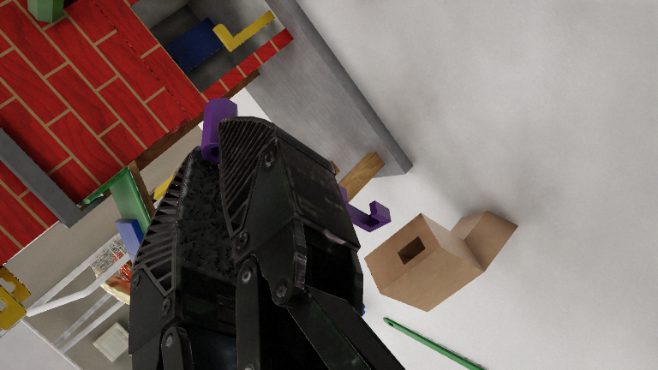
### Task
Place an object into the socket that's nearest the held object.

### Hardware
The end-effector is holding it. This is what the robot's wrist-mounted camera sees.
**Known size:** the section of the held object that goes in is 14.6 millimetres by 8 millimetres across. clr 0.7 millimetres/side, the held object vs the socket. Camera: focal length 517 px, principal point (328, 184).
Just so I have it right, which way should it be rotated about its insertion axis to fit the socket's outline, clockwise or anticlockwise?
Anticlockwise
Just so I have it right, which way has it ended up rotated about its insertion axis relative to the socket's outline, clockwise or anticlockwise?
Clockwise
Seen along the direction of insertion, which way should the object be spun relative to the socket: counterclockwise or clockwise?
It should be spun counterclockwise.
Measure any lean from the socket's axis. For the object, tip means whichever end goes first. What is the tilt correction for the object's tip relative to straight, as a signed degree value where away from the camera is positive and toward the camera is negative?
+4°
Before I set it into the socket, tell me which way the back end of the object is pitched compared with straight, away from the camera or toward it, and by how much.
Away from the camera by 4°
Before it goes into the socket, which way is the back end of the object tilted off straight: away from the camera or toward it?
The back end is tilted 4° away from the camera.
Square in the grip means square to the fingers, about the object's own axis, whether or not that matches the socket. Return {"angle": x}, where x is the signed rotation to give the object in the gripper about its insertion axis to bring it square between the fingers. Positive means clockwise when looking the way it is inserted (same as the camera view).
{"angle": -13}
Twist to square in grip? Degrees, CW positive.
-13°
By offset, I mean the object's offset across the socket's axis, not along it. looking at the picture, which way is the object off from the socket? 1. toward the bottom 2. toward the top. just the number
2
